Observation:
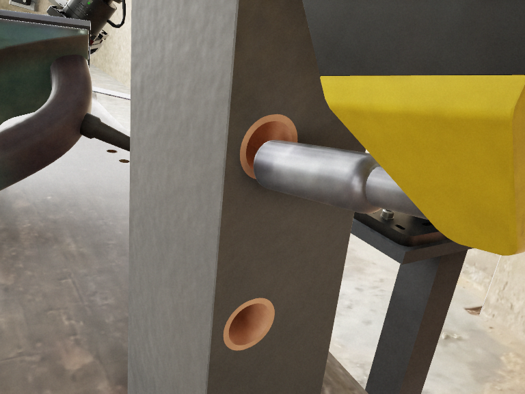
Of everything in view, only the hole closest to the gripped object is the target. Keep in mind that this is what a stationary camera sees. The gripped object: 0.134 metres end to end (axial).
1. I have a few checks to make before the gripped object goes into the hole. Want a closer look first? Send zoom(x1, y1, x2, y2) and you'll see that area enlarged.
zoom(160, 50, 400, 290)
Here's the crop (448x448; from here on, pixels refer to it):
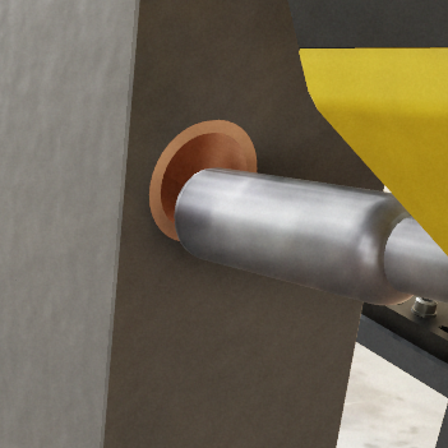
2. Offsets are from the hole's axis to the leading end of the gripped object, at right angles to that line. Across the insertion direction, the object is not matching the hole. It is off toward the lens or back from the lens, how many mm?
Back from the lens, 1.6 mm.
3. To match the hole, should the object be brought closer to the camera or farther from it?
Closer
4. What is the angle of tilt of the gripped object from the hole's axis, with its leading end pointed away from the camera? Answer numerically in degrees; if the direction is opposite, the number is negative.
5
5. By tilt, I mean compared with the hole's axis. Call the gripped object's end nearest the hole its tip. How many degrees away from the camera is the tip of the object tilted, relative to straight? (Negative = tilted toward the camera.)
5°
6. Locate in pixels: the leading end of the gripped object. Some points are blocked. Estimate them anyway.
(208,213)
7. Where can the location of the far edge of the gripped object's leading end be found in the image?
(240,229)
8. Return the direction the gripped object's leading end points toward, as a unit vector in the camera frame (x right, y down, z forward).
[-0.61, -0.17, 0.77]
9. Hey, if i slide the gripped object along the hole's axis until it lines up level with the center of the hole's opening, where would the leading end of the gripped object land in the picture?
(199,208)
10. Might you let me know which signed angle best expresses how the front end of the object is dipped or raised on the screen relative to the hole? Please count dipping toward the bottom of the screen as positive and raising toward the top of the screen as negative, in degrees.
+12°
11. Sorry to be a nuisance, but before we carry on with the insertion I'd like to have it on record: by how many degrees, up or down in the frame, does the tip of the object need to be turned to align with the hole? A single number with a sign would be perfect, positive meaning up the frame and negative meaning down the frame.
+12°
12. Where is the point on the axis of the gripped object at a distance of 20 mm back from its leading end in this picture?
(301,231)
